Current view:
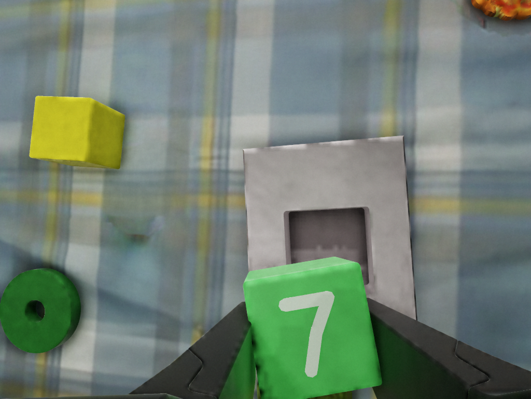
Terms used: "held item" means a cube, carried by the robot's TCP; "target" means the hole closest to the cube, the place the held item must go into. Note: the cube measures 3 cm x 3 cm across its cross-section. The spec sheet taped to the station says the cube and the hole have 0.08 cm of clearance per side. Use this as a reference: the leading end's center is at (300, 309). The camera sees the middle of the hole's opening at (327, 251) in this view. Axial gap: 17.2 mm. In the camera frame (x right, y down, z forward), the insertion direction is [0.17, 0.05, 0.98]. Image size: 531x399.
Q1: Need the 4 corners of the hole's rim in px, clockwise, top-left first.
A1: (283, 211), (369, 206), (374, 293), (287, 295)
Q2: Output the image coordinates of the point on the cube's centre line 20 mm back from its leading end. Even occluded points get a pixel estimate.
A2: (307, 324)
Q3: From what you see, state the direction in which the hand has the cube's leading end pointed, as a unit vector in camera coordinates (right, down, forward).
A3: [0.00, 0.10, 0.99]
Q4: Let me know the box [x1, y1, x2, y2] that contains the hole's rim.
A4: [283, 206, 374, 295]
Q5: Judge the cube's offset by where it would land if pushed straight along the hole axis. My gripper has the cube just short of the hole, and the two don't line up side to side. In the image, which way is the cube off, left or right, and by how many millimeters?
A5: Left, 9.1 mm
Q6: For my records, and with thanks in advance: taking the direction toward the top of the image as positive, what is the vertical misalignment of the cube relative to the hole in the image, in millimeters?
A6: -17.4 mm
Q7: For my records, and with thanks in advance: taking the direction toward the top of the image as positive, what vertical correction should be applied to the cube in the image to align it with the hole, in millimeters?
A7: +17.4 mm
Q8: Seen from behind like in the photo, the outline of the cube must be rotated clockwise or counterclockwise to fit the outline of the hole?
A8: clockwise
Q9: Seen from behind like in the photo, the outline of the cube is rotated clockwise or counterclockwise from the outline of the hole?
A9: counterclockwise
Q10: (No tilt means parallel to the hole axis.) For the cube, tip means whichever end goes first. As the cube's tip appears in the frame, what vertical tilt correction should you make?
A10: Tip tilted up
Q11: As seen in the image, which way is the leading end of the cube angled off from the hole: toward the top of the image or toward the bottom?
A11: bottom
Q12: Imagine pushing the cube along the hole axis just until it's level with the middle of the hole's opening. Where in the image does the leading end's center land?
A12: (303, 297)
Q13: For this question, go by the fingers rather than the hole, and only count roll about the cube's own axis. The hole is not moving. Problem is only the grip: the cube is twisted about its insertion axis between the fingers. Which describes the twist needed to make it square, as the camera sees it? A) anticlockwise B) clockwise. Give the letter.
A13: B
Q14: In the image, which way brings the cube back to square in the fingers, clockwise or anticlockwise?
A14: clockwise
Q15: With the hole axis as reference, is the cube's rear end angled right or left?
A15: Right
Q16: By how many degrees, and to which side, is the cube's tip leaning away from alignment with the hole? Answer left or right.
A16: 10 degrees, left
